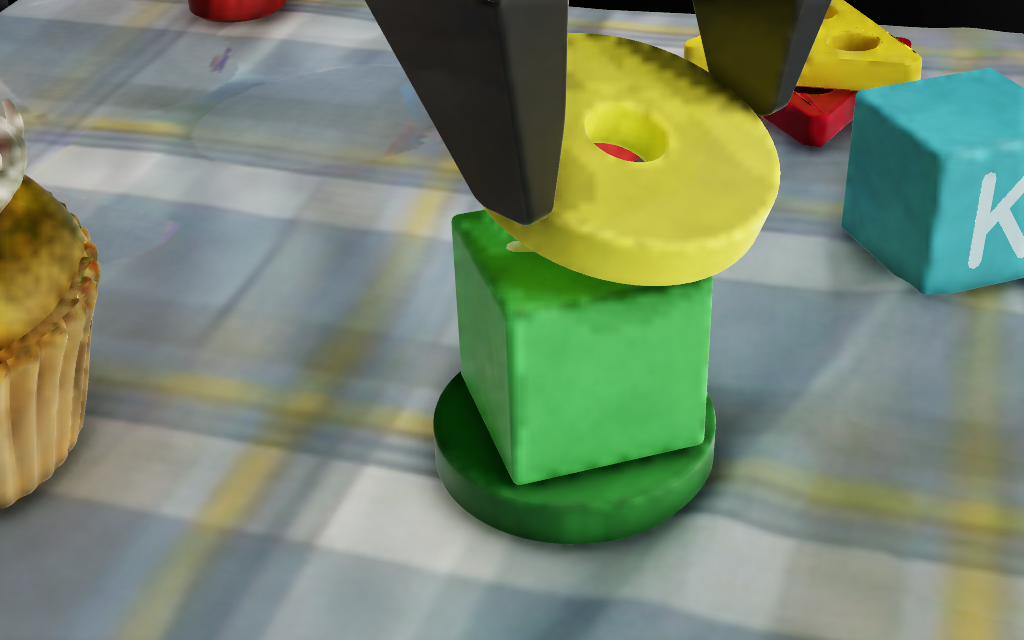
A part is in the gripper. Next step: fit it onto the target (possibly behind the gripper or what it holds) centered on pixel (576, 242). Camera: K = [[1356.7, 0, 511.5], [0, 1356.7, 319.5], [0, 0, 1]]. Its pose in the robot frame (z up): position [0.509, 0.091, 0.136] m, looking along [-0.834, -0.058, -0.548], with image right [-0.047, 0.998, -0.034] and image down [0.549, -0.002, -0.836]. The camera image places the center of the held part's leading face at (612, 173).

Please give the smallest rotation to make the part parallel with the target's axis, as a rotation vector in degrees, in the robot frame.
[15, -13, 0]
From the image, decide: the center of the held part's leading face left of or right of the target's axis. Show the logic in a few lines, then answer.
Bottom at (612, 173), target at (576, 242)
Gap along the axis ≈ 9.9 mm
Pushed straight on, it lands at (611, 234)
Its miss has a component of 35.0 px right
Scale that way ≈ 6.95 px/mm
Offset = 35.0 / 6.95 = 5.0 mm
Final answer: Right
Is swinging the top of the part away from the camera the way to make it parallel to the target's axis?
Yes
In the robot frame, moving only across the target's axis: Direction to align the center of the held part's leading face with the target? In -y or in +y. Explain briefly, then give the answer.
Move right ≈ -5.0 mm, along [0.00, 1.00, 0.00]
Move away from the camera ≈ -2.2 mm, along [-1.00, 0.00, 0.00]
y: -5.0 × 1.0 + -2.2 × 0.0 = -5.0 mm
Final answer: -y
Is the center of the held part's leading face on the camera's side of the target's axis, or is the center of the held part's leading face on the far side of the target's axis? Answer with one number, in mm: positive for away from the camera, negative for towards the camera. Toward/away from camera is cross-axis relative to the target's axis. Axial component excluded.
+2.2
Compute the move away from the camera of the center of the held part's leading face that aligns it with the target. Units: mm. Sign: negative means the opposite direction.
-2.2
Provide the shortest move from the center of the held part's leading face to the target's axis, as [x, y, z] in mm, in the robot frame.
[2.1, -5.0, 0.0]
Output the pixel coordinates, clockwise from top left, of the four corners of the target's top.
(447, 212), (636, 179), (717, 274), (506, 316)
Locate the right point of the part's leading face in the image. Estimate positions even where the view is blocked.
(760, 203)
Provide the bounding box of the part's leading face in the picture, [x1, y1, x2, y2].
[459, 73, 761, 287]
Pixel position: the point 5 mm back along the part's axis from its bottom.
(622, 146)
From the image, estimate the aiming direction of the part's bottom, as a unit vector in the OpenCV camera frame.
[-0.22, 0.66, 0.72]
